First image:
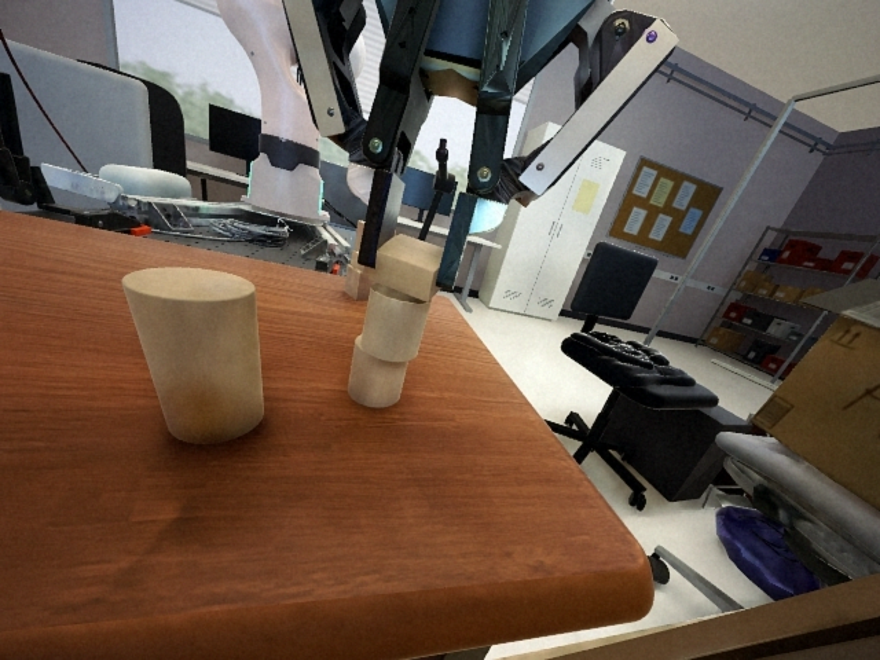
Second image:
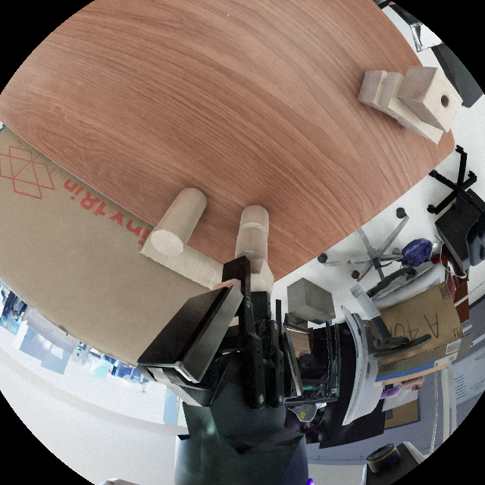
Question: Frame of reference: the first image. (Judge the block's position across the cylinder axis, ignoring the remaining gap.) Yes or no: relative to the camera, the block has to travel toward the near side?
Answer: Yes
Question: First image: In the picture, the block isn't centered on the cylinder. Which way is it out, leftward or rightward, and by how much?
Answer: Rightward, 3 mm
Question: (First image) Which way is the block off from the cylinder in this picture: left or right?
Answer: right
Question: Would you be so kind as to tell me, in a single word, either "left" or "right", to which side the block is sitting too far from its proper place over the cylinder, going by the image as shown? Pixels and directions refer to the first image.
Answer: right
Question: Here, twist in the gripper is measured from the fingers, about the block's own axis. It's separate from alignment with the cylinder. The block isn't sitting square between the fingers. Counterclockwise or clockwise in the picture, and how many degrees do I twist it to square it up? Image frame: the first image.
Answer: Counterclockwise, 10°
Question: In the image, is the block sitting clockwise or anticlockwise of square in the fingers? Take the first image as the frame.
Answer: clockwise
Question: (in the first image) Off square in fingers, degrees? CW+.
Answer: +10°
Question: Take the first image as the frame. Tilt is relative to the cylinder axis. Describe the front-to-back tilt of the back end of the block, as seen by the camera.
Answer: Leaning toward the camera
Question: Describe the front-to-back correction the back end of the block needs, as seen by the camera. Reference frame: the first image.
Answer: Leaning away from the camera
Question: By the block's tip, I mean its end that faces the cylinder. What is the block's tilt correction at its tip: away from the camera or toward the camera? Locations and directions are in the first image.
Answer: The tip needs 14° toward the camera.
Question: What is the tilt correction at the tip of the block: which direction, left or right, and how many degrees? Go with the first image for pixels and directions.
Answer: Left, 3°
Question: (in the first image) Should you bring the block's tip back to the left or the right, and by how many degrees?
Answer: The left, 3°
